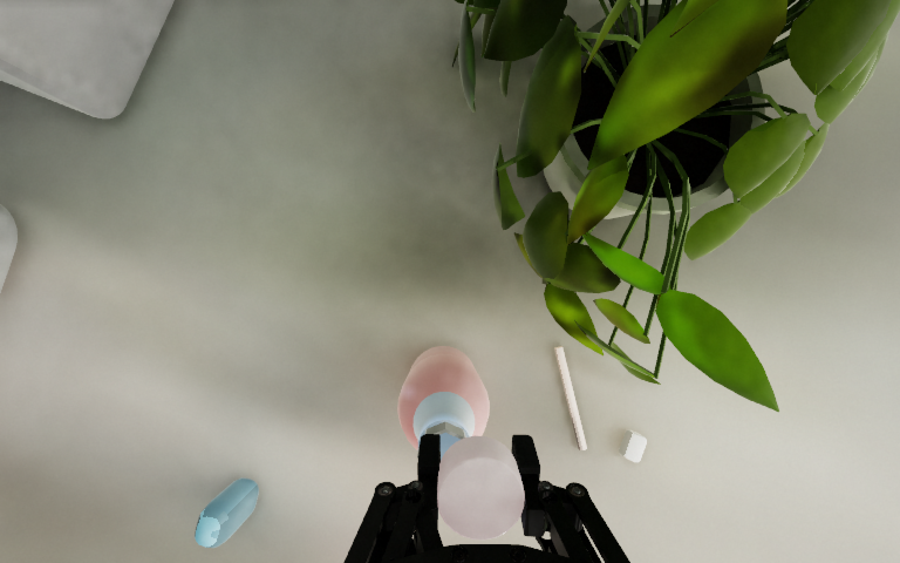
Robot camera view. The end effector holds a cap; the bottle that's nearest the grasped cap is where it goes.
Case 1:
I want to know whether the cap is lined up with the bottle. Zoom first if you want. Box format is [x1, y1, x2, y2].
[350, 353, 560, 563]
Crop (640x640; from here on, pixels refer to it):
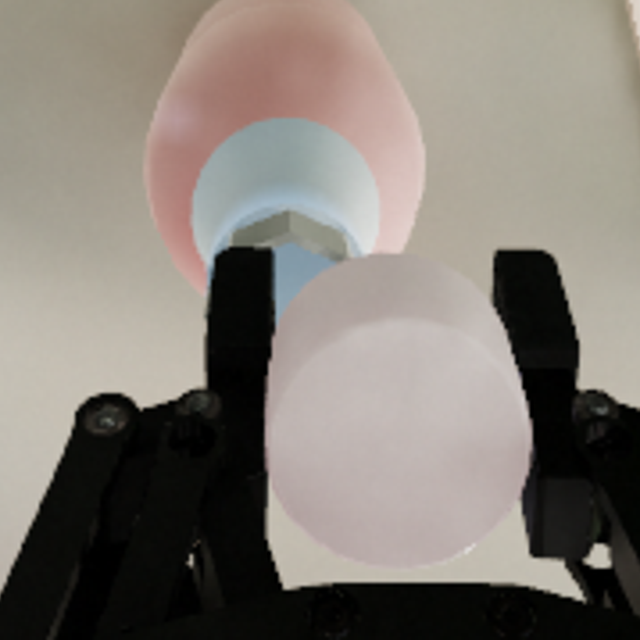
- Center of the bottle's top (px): (288, 317)
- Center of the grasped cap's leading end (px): (389, 369)
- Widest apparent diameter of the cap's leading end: 245 px
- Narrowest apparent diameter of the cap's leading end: 233 px
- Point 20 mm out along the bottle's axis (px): (289, 371)
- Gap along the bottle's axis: 32.3 mm
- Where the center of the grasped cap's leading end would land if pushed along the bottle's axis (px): (370, 283)

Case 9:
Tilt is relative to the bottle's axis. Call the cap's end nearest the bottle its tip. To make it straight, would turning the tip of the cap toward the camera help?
No

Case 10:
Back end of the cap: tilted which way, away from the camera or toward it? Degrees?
Away from the camera, 8°

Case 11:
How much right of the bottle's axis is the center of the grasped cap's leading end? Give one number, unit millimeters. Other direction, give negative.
12.6

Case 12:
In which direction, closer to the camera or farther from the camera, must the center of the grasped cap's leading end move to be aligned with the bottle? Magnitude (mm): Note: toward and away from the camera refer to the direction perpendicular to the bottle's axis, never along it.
Farther, 3.4 mm
